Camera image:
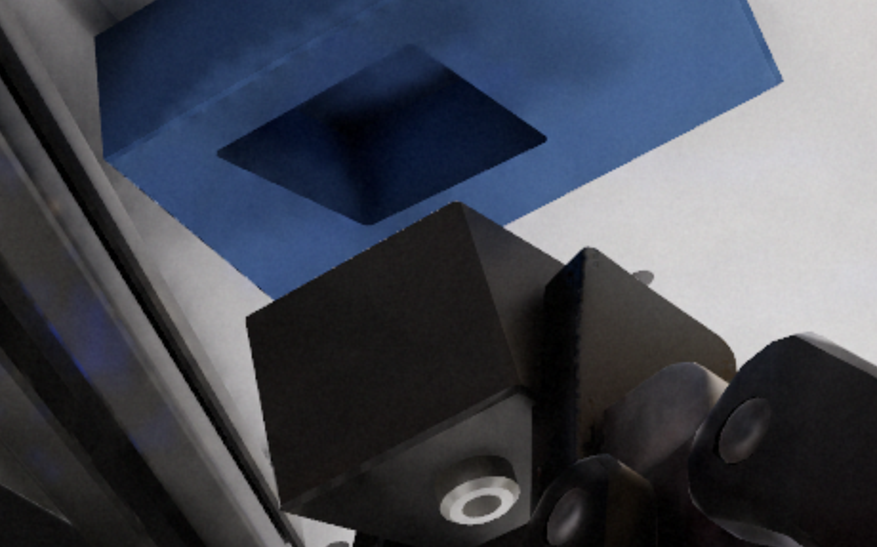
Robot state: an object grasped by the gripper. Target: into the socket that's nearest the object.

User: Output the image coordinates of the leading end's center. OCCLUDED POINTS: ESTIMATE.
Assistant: [426, 298]

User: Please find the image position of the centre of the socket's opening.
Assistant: [387, 146]

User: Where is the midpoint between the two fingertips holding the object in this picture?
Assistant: [549, 403]

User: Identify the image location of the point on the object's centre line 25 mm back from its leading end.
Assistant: [482, 486]

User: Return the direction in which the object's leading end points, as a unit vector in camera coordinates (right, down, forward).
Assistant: [-0.26, -0.76, 0.60]

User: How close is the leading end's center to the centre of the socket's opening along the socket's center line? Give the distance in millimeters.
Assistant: 24.6 mm

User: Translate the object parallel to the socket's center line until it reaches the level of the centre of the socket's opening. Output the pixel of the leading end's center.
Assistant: [386, 141]

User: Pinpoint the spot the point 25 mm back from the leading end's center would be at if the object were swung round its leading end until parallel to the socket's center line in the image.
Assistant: [475, 491]

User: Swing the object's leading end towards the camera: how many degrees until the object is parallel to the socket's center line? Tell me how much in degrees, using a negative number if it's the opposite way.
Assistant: +1
